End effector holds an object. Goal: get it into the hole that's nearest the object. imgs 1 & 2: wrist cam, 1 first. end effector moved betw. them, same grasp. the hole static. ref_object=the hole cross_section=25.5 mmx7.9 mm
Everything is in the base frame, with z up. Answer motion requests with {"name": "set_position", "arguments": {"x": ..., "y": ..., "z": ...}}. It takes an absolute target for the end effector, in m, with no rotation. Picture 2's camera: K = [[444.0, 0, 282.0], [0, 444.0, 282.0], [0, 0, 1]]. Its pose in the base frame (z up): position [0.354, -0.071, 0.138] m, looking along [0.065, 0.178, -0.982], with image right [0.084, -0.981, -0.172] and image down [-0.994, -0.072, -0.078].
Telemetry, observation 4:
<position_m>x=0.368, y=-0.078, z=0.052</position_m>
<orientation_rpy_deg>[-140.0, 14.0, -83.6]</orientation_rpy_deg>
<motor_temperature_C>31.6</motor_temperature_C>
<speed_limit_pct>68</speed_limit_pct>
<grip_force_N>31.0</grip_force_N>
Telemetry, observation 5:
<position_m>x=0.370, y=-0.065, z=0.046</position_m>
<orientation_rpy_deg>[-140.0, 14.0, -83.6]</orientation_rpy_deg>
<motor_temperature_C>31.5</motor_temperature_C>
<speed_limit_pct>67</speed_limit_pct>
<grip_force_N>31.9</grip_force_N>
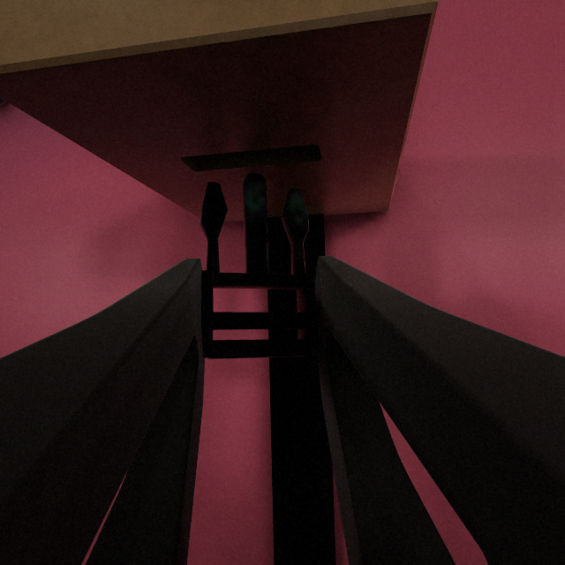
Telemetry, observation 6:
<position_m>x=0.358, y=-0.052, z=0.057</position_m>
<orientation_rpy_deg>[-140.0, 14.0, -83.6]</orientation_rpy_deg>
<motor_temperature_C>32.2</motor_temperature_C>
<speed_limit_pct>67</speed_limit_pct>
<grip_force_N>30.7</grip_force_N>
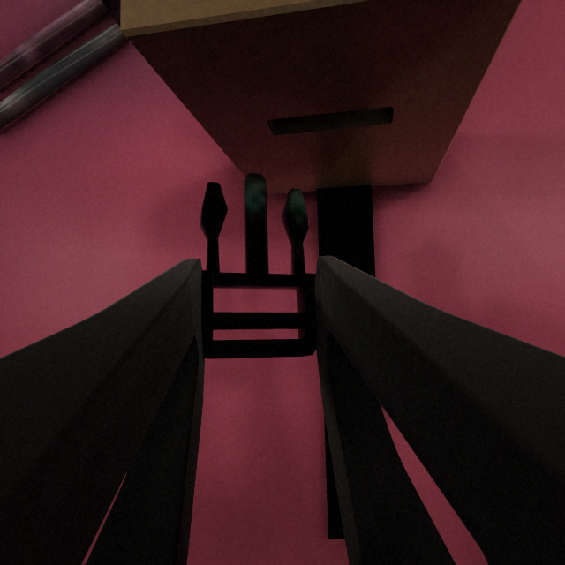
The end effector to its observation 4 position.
{"name": "set_position", "arguments": {"x": 0.368, "y": -0.078, "z": 0.052}}
